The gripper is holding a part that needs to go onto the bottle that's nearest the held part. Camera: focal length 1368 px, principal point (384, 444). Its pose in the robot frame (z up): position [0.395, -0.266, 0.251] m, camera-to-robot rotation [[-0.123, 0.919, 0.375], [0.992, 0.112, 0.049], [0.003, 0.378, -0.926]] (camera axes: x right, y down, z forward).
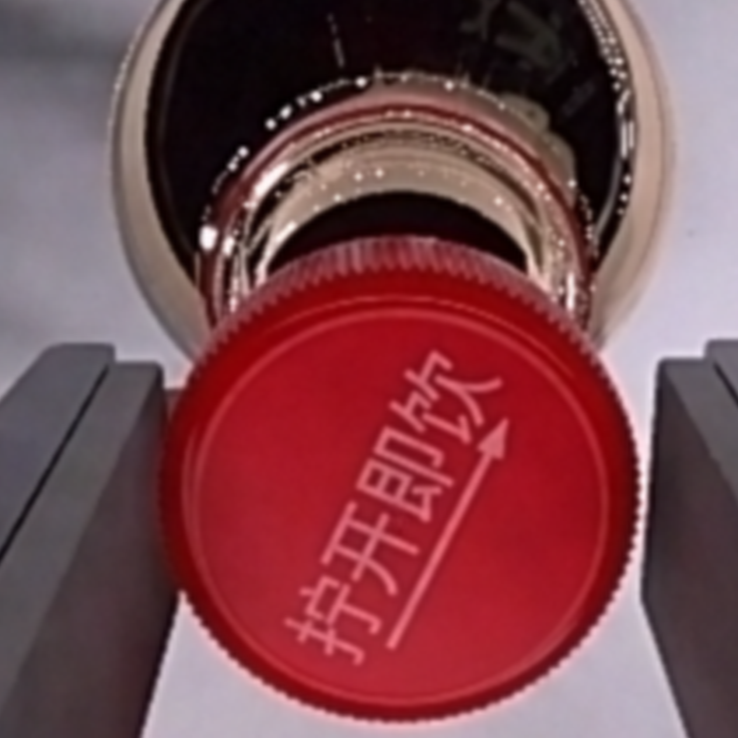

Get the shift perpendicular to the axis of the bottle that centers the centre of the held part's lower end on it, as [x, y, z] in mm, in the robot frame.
[-6.0, -0.5, 0.0]

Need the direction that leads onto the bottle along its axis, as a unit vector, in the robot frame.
[0.00, 0.00, -1.00]

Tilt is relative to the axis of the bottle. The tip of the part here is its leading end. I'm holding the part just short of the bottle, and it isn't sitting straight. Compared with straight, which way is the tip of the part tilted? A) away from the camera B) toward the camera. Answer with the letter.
A

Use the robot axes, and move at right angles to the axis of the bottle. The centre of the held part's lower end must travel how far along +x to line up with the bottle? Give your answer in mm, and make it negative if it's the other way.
-6.0

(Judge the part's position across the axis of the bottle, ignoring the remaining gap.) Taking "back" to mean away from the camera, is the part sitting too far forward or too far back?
too far back

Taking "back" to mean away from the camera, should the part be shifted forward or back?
forward

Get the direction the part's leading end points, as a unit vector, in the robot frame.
[0.10, 0.01, -0.99]
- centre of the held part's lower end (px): (397, 454)
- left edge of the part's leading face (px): (180, 461)
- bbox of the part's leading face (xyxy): [179, 235, 615, 654]
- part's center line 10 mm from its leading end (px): (399, 500)
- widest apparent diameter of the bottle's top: 357 px
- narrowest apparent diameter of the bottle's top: 336 px
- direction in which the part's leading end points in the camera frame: [0.00, -0.28, 0.96]
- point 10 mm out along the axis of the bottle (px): (401, 393)

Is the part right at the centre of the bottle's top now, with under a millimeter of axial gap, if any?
no
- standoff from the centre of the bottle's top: 5.6 mm
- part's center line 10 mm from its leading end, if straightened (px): (399, 516)
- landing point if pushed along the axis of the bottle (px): (396, 424)
